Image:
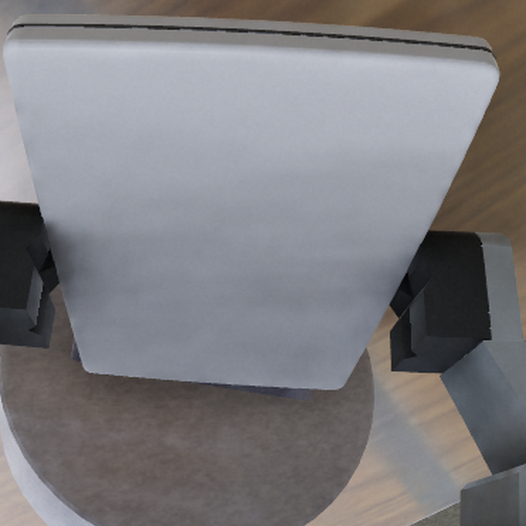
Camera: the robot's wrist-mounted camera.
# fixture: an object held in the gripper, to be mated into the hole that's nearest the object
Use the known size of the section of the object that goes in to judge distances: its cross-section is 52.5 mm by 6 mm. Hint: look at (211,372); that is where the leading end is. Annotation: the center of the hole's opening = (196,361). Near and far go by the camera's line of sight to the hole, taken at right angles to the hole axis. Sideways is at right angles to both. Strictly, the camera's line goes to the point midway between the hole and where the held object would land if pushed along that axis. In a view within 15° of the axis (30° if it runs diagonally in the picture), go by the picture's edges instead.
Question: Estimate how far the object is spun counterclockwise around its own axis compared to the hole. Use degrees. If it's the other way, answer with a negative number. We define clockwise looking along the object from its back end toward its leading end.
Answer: 0.9
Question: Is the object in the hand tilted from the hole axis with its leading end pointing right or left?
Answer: Right
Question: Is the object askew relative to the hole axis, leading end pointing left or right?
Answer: Right
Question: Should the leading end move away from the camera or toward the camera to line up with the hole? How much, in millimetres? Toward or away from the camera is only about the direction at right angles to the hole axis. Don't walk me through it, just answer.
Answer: Away, 12 mm
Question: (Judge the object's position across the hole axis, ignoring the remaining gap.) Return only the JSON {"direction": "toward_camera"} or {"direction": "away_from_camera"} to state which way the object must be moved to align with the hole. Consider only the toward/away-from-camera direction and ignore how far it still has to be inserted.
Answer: {"direction": "away_from_camera"}
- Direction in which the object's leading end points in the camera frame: [-0.03, 0.64, 0.77]
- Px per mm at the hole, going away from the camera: 3.8
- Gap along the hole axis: 22 mm
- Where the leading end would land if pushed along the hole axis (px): (187,411)
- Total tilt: 10.2°
